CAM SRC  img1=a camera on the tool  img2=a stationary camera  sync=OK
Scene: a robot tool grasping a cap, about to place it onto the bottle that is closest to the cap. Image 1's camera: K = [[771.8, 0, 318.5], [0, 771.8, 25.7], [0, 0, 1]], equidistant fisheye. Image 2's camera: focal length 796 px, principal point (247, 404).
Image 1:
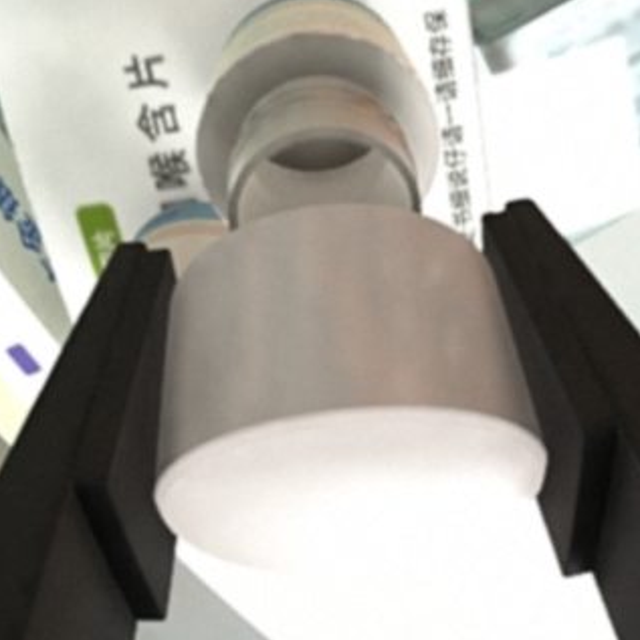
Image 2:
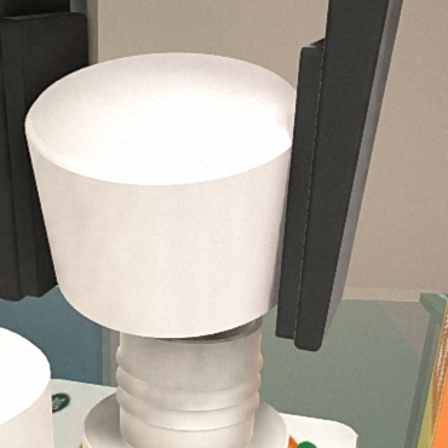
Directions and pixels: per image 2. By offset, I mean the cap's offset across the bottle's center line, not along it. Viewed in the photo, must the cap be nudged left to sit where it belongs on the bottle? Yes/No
No
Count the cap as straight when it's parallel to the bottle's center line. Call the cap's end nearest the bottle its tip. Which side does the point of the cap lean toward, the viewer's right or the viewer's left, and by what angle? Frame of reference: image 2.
The viewer's right, 5°
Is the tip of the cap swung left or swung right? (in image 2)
It's swung right.
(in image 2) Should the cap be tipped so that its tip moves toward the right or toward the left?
Its tip should move toward the left.
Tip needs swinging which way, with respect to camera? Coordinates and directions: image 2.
Toward the camera.
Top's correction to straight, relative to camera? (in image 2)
17° away from the camera.
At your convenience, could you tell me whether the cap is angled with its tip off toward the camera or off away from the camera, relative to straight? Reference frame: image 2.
Away
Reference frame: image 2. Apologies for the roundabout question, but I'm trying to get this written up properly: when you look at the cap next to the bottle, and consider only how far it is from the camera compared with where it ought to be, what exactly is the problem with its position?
It's too close to the camera
